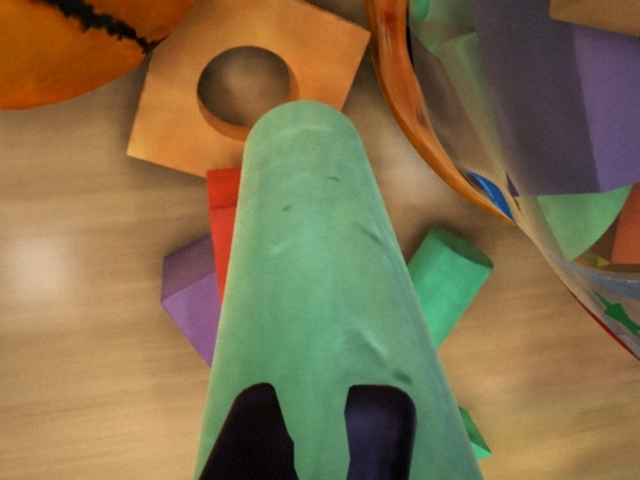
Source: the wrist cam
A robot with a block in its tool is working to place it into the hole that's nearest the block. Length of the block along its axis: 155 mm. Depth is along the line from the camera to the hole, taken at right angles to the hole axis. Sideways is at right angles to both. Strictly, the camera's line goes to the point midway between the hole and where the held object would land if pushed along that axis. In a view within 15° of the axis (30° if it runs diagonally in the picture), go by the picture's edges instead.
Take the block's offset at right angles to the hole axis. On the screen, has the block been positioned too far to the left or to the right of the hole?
It has been positioned too far to the right.
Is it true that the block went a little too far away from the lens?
Yes
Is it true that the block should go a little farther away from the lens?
No
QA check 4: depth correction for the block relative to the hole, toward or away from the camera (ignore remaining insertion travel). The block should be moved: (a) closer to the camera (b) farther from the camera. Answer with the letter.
a
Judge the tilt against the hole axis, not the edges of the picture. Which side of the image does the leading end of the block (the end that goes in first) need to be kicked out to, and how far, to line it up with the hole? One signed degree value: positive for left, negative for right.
8°
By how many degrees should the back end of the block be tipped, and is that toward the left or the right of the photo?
8°, toward the right.
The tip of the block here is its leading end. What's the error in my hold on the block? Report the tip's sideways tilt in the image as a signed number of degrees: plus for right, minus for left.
8°
